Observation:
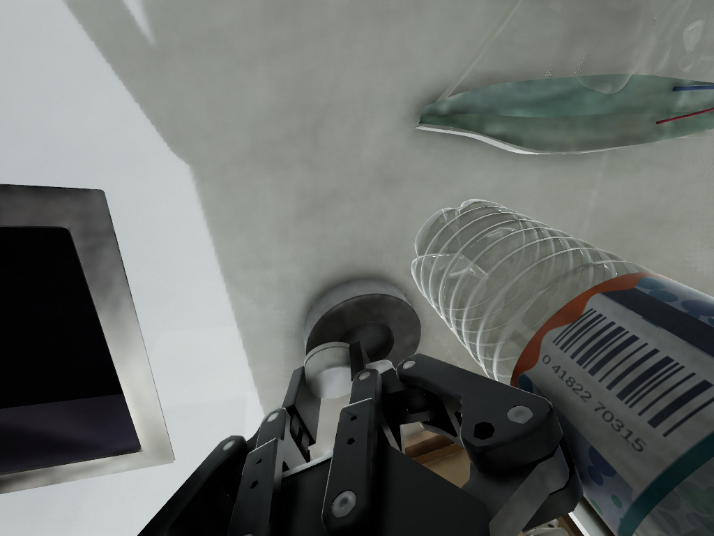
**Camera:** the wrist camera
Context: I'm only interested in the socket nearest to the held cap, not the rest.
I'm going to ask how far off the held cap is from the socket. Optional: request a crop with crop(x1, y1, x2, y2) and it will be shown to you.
crop(220, 230, 440, 450)
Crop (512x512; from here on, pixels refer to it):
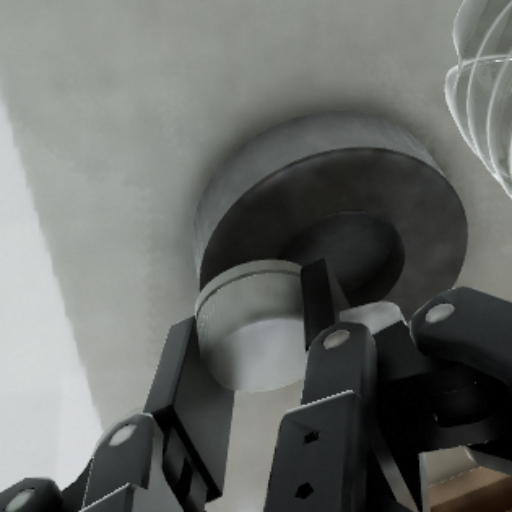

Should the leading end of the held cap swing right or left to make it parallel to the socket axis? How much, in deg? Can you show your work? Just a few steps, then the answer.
Leading end at (258,302)
10 mm back along its center line: (265,337)
If it were straight, that would be at (266,332)
The difference has a component of 2.9 px left
At about 4.42 px/mm, that's 2.9 / 4.42 = 0.7 mm
Its rear end leans asin(0.7 / 10) = 4° that way, so its leading end points right
Answer: left, 4°

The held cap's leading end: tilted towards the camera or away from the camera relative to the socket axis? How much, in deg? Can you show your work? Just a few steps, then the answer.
Leading end at (258,302)
10 mm back along its center line: (265,337)
If it were straight, that would be at (266,332)
The difference has a component of 4.8 px away from the camera
At about 3.16 px/mm, that's 4.8 / 3.16 = 1.5 mm
Its rear end leans asin(1.5 / 10) = 9° that way, so its leading end points towards the camera
Answer: towards, 9°
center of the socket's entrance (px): (339,268)
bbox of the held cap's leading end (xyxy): [194, 259, 320, 341]
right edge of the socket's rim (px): (404,245)
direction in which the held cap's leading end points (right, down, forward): [-0.21, -0.58, 0.79]
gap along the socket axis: 5.6 mm
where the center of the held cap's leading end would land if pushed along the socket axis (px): (254,286)
